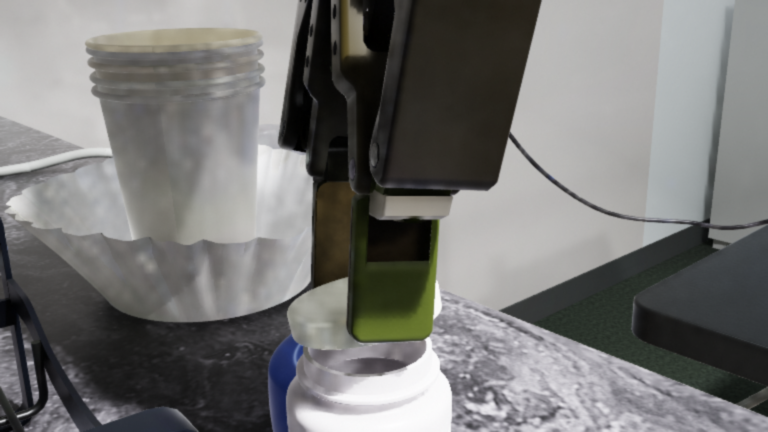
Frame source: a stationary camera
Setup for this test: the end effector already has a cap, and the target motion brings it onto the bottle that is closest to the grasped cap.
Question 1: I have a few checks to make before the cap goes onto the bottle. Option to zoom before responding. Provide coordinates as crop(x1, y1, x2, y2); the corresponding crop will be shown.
crop(260, 202, 490, 432)
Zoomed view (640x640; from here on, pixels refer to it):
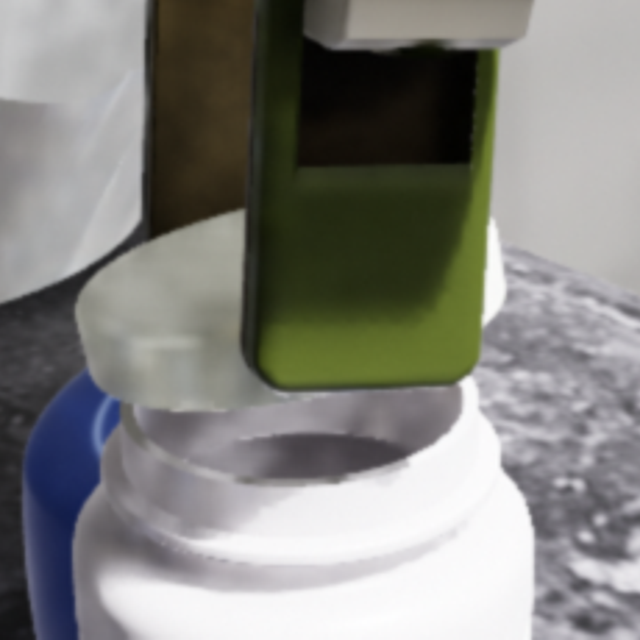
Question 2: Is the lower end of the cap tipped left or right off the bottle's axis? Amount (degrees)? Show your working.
Lower end at (297, 326)
10 mm back along its center line: (279, 234)
If it were straight, that would be at (295, 235)
The difference has a component of 16.6 px left
At about 9.87 px/mm, that's 16.6 / 9.87 = 1.7 mm
Its top leans asin(1.7 / 10) = 10° that way, so its lower end points right
=> 10° right
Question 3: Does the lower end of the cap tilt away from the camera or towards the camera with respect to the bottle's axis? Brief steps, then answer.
If it were straight, the cap would be seen about 65° from end-on
It's seen about 71° from end-on
Its top leans 71 - 65 = 6° away from the camera, so its lower end points towards the camera
=> Towards
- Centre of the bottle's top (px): (299, 398)
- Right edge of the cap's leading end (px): (505, 286)
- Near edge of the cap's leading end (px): (295, 403)
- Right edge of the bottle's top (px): (479, 392)
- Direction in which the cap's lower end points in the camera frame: [0.19, 0.96, 0.20]
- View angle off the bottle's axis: 63°
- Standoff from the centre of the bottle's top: 7.9 mm
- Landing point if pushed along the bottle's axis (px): (299, 395)
